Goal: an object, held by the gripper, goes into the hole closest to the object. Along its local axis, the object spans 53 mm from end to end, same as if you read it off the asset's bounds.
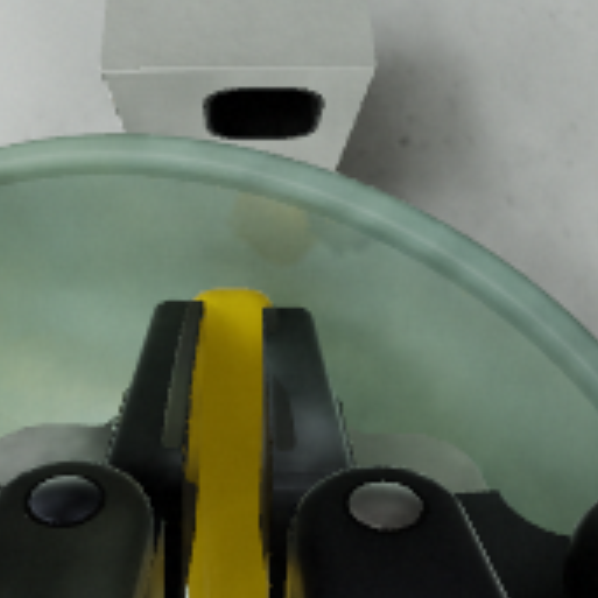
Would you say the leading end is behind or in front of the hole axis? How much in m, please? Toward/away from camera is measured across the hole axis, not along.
In front, 0.0055 m
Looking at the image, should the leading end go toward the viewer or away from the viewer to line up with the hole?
Away
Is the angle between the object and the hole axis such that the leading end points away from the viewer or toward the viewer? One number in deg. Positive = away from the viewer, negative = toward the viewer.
8
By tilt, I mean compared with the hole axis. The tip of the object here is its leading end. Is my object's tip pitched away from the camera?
Yes.
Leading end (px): (231, 295)
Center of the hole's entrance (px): (263, 115)
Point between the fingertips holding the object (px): (235, 378)
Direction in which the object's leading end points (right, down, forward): [-0.01, -0.93, 0.37]
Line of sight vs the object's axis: 72°
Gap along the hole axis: 0.0298 m
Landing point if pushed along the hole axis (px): (228, 100)
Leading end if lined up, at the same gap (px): (268, 300)
